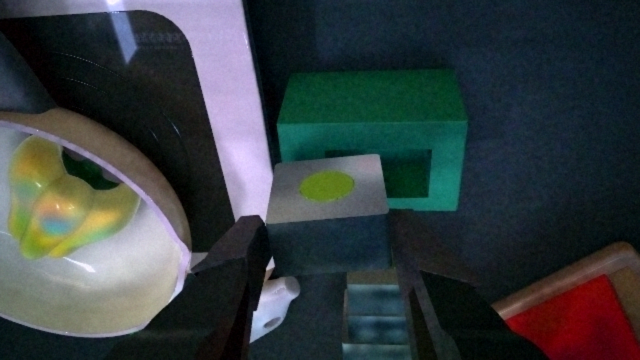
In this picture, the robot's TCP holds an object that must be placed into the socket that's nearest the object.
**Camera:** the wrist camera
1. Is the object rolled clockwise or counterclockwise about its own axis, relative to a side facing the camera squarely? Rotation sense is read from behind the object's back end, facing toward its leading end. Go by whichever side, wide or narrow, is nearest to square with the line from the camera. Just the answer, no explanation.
Counterclockwise
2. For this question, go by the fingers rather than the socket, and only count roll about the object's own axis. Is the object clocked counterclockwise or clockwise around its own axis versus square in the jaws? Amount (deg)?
Counterclockwise, 6 degrees
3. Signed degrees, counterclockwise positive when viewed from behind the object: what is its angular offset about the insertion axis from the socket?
+3
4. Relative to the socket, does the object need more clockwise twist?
Yes.
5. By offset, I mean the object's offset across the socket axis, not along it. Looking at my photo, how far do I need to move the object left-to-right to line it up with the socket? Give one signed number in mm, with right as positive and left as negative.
+17.7 mm
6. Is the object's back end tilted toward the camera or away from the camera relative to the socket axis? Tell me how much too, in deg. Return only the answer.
Toward, 6 degrees
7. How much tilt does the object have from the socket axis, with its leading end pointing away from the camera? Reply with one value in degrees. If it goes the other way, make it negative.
6
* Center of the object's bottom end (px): (330, 183)
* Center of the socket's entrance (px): (377, 174)
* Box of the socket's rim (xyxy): [324, 148, 432, 198]
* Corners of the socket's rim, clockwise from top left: (324, 149), (432, 148), (428, 198), (328, 198)
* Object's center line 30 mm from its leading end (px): (330, 232)
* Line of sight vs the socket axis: 37 degrees
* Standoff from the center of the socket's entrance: 6.6 mm
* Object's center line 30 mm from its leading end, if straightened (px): (324, 240)
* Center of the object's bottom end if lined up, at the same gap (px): (377, 185)
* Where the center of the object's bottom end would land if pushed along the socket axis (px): (331, 172)
